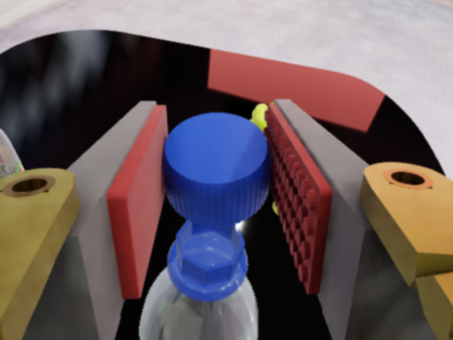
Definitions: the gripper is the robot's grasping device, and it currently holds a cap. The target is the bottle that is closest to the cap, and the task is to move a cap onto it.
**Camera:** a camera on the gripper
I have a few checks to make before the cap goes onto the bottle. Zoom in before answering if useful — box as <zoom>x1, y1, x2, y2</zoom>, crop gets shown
<zoom>90, 90, 310, 310</zoom>
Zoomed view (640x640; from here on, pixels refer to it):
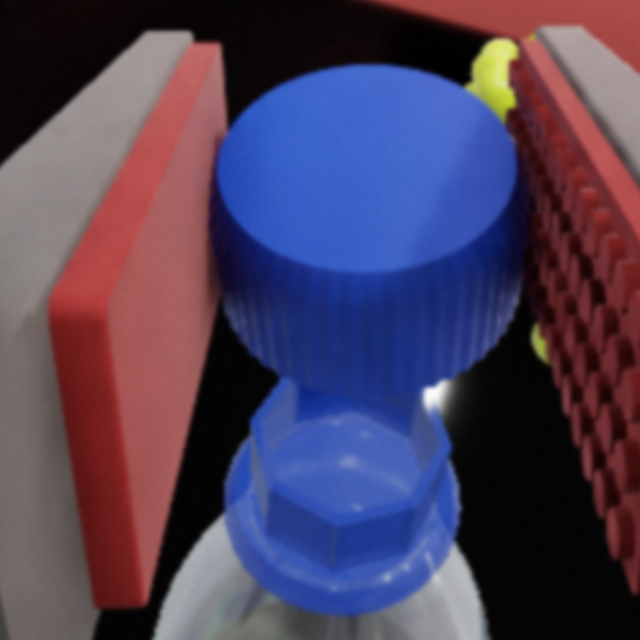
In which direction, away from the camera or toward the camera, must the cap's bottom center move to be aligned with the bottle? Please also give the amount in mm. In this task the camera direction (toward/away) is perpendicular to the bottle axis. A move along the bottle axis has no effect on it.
0.2 mm away
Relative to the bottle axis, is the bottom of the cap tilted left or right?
Right
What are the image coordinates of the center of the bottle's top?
(351, 433)
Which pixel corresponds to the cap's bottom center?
(371, 273)
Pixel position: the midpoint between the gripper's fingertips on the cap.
(367, 146)
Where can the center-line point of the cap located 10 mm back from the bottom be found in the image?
(368, 204)
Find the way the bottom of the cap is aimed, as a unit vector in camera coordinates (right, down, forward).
[0.00, 0.68, 0.74]
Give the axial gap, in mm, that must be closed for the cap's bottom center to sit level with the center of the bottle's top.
31.2 mm
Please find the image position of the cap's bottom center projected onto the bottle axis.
(371, 271)
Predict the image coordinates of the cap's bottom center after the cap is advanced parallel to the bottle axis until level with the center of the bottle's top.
(350, 434)
